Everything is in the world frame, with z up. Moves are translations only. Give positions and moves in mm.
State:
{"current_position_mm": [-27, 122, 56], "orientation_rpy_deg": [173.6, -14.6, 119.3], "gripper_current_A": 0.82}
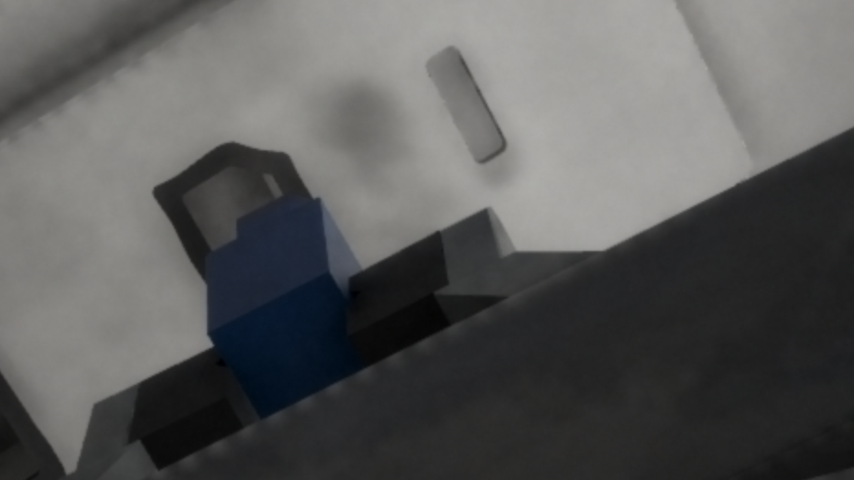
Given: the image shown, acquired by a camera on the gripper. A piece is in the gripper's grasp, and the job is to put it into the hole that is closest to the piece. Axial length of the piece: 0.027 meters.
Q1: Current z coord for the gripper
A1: 56

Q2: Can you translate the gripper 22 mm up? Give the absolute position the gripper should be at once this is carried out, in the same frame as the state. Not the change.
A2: [-27, 122, 78]
